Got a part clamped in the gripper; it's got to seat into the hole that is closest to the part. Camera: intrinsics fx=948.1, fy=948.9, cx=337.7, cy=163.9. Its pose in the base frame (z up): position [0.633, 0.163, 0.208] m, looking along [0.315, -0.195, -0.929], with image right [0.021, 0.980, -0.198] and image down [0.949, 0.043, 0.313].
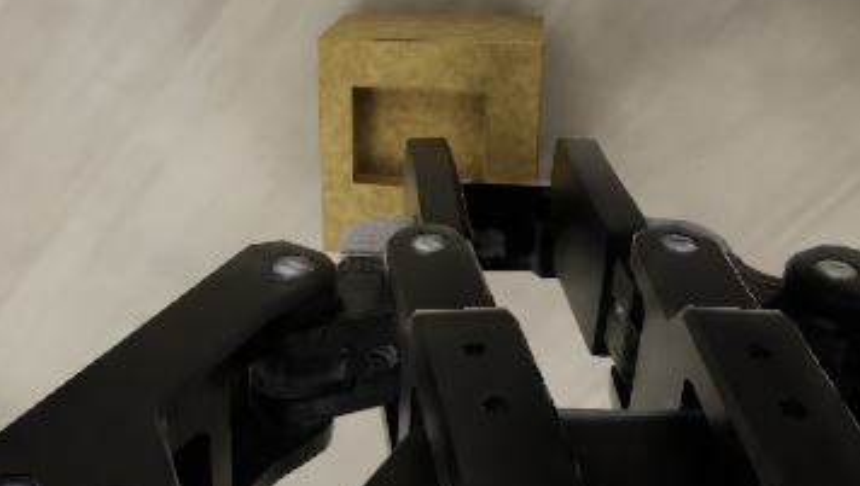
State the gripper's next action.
Swing the part's back end 9.4° left and 14.1° to the far side, pivoting on its leading end. Move the part 1.74 cm left and 0.84 cm to the near side. Then slide it straight in.

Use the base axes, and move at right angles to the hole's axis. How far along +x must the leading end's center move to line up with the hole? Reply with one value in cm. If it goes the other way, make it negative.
-1.20

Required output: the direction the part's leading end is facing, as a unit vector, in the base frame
[0.20, -0.21, -0.96]

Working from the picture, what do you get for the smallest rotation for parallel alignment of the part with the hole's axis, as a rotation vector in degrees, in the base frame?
[12, 12, 0]

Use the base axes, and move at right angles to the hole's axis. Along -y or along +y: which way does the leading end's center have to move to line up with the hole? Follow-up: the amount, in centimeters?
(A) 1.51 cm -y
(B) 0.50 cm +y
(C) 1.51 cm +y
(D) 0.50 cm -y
A

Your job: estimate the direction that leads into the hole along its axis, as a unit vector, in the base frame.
[0.00, 0.00, -1.00]

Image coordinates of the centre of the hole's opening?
(417, 138)

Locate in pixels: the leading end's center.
(489, 225)

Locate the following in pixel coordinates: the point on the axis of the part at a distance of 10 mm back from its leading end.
(499, 235)

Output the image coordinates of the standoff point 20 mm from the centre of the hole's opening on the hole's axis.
(404, 170)

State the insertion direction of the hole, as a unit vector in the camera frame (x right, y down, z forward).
[0.20, -0.31, 0.93]

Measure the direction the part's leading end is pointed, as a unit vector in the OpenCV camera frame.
[-0.02, -0.12, 0.99]

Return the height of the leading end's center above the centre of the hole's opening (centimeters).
1.40

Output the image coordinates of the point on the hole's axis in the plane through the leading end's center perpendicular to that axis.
(408, 160)

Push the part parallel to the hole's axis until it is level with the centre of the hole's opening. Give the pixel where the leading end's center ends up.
(493, 199)
